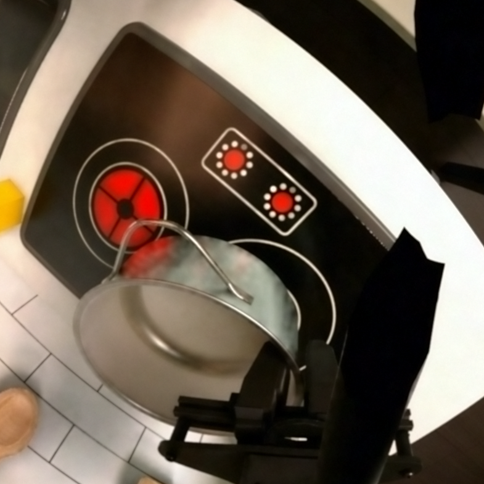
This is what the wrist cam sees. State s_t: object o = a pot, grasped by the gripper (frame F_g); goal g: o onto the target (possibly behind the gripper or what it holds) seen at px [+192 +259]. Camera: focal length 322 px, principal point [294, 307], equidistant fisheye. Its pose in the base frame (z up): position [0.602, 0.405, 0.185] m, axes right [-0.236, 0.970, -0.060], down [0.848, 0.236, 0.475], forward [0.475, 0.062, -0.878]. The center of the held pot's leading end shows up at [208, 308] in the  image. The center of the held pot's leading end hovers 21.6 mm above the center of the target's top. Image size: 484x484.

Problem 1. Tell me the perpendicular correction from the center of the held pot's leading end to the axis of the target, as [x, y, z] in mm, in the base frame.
[-18.9, -19.6, 0.0]

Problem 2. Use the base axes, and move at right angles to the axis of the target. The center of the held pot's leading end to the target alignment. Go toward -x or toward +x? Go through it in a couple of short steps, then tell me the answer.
Move to the right ≈ -14.6 mm, along [-0.24, 0.97, 0.00]
Move toward the bottom of the picture ≈ -23.0 mm, along [0.97, 0.24, 0.00]
x: -14.6 × -0.24 + -23.0 × 0.97 = -18.8 mm
=> -x

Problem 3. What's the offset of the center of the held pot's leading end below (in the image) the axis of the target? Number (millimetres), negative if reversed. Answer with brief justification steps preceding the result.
Leading end at [208, 308], target at [192, 259]
Gap along the axis ≈ 21.6 mm
Pushed straight on, it lands at [217, 292]
Its miss has a component of 33.4 px toward the bottom of the picture
Scale that way ≈ 1.45 px/mm
Offset = 33.4 / 1.45 = 23.0 mm
=> +23.0

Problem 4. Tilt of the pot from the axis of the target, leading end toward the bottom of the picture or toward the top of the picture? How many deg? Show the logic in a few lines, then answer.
Leading end at [208, 308]
50 mm back along its center line: [180, 376]
If it were straight, that would be at [178, 360]
The difference has a component of 18.7 px toward the bottom of the picture
At about 1.67 px/mm, that's 18.7 / 1.67 = 11.2 mm
Its rear end leans asin(11.2 / 50) = 13° that way, so its leading end points toward the top of the picture
=> up, 13°

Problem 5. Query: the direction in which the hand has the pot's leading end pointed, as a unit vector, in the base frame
[-0.23, -0.02, -0.97]

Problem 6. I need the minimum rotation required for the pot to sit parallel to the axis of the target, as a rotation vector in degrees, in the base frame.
[1, -13, 0]

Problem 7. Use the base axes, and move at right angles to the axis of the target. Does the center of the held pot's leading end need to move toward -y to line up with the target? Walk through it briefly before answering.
Move to the right ≈ -14.6 mm, along [-0.24, 0.97, 0.00]
Move toward the bottom of the picture ≈ -23.0 mm, along [0.97, 0.24, 0.00]
y: -14.6 × 0.97 + -23.0 × 0.24 = -19.7 mm
=> yes

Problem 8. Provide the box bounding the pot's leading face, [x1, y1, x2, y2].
[134, 237, 289, 361]

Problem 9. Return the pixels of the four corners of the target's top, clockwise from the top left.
[128, 29], [433, 300], [260, 429], [22, 238]

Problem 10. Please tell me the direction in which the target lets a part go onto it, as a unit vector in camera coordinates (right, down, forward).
[0.06, -0.47, 0.88]
